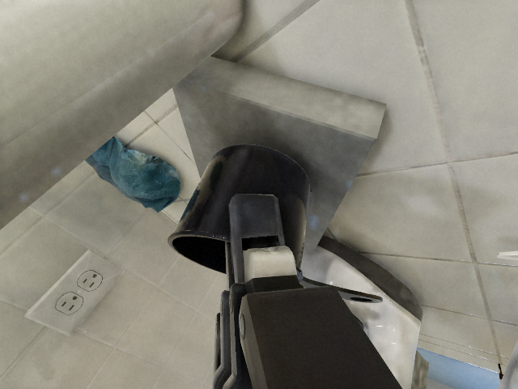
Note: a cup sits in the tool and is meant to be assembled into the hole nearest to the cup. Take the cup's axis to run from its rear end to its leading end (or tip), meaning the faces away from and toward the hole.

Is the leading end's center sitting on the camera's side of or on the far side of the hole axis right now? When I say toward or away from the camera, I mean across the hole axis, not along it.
camera's side
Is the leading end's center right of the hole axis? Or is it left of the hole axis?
left
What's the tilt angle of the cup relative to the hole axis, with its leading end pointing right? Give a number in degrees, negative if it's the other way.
-13
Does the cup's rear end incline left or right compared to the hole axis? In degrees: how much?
13° right
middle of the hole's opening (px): (265, 187)
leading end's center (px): (259, 177)
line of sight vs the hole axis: 57°
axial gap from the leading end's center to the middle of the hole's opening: 8.8 mm
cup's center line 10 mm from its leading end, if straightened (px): (253, 188)
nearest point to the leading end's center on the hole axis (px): (260, 196)
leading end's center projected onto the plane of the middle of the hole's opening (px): (264, 169)
